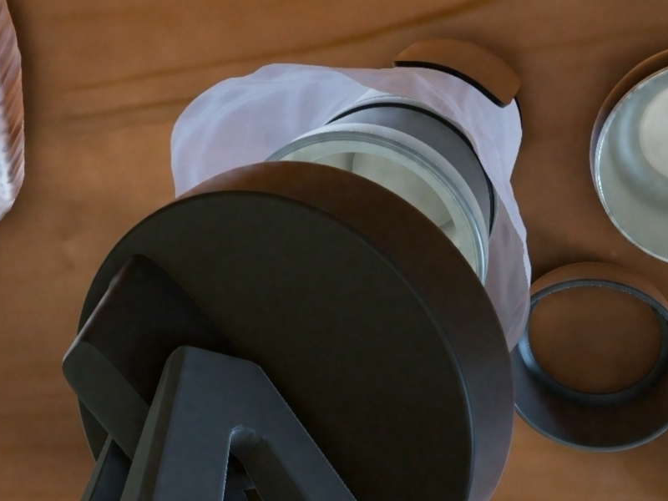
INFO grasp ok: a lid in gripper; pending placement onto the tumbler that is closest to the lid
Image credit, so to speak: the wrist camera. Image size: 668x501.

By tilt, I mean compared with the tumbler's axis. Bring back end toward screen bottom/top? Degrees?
Toward screen bottom, 6°
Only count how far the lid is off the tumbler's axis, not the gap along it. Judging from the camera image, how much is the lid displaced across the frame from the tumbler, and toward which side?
12 mm toward the right
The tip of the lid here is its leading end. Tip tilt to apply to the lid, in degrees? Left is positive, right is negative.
+8°
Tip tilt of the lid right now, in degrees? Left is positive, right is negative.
-8°
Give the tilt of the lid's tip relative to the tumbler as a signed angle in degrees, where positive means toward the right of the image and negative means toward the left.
+8°
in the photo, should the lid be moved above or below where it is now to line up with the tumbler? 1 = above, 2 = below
2
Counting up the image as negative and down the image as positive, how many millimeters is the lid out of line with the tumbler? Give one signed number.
-12 mm
